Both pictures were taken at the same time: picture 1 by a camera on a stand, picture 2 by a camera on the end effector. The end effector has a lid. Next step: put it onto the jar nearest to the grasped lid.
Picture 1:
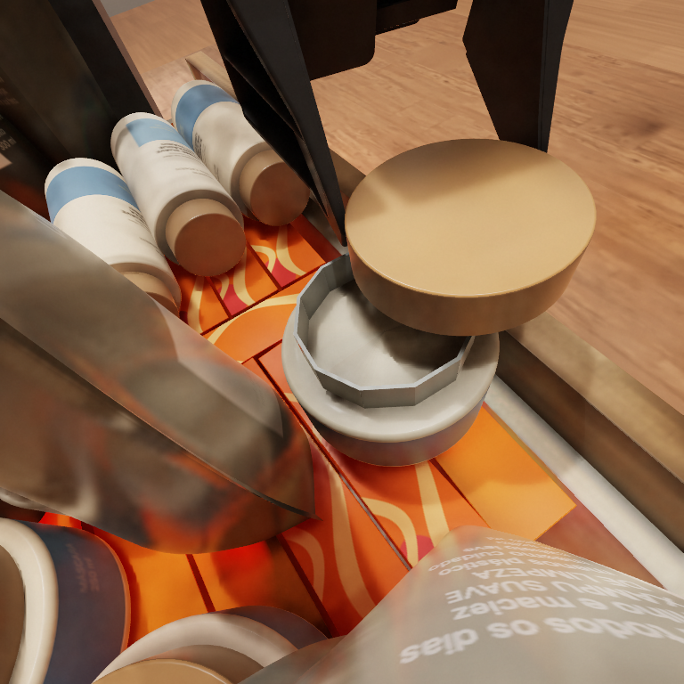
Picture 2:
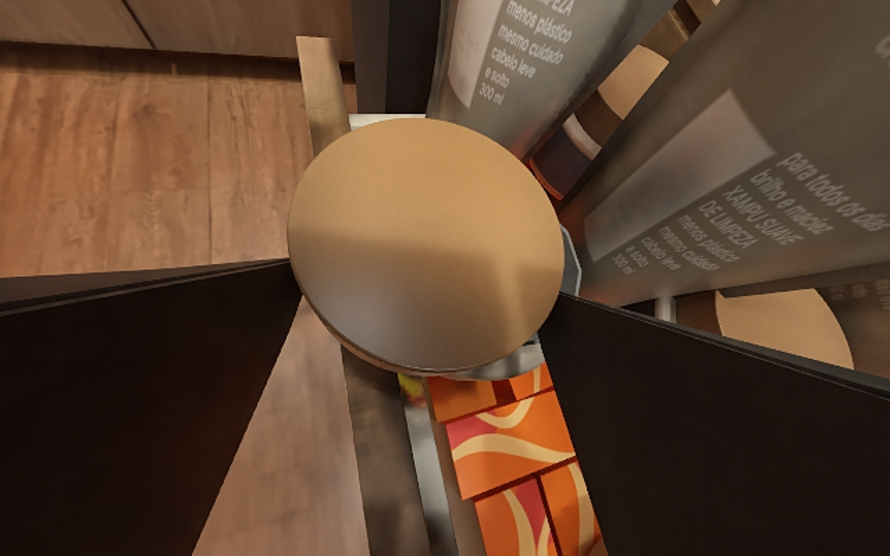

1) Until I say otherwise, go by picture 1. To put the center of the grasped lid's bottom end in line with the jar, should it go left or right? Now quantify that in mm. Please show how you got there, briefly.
Leading end at (455, 249), jar at (381, 307)
Gap along the axis ≈ 10.7 mm
Pushed straight on, it lands at (452, 269)
Its miss has a component of 69.7 px right
Scale that way ≈ 2.67 px/mm
Offset = 69.7 / 2.67 = 26.1 mm
Final answer: 26.1 mm left
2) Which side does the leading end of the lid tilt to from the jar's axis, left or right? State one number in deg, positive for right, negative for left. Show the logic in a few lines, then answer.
Leading end at (455, 249)
10 mm back along its center line: (458, 227)
If it were straight, that would be at (458, 227)
The difference has a component of 0.2 px left
At about 3.06 px/mm, that's 0.2 / 3.06 = 0.1 mm
Its tail end leans asin(0.1 / 10) = 1° that way, so its leading end points right
Final answer: 1
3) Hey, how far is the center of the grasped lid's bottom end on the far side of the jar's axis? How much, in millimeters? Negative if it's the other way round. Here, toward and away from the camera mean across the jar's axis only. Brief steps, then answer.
Picture 1: leading end at (455, 249), jar at (381, 307)
Picture 2: leading end at (427, 254), jar at (503, 259)
Let g be the gap along the axis, d the offset away from picture 1's camera, and s the offset to the right in picture 1
s ≈ 26.1 mm
In picture 1 it looks 17.8 mm out along the axis: 0.62 g + 0.78 d - 0.12 s = 17.8
In picture 2 it looks -16.4 mm out along the axis: 0.54 g - 0.79 d - 0.29 s = -16.4
Solving: g = 10.6 mm, d = 18.4 mm
Final answer: 18.4
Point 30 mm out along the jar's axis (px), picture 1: (375, 246)
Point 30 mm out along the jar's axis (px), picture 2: (543, 221)
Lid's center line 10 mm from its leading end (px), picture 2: (433, 241)
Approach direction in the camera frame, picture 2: [-0.22, 0.32, 0.92]
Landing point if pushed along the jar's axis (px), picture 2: (422, 265)
